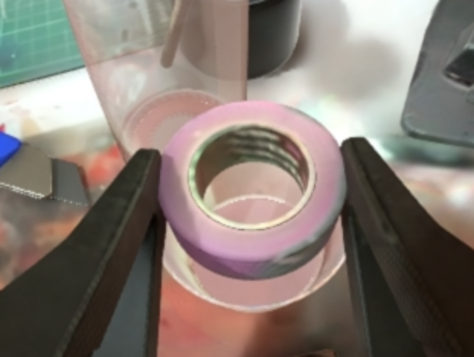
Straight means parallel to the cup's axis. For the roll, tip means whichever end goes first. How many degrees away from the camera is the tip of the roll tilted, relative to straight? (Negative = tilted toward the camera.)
-5°

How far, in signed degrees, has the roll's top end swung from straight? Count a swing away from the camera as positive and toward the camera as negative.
+5°
